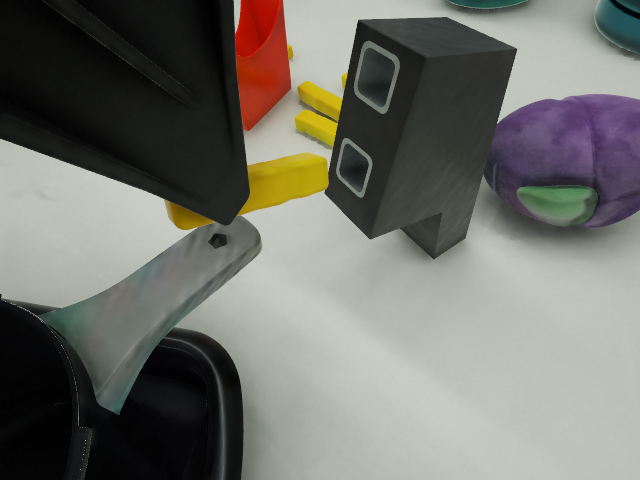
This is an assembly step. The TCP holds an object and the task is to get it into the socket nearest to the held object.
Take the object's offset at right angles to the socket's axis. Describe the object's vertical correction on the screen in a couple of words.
Move it down

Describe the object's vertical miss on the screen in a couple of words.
Too far up

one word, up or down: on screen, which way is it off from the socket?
up

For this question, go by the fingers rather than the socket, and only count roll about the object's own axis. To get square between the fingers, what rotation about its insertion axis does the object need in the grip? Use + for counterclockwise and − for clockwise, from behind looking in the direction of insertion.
-8°

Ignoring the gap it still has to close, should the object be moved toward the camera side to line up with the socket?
No

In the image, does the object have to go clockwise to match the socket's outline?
Yes.
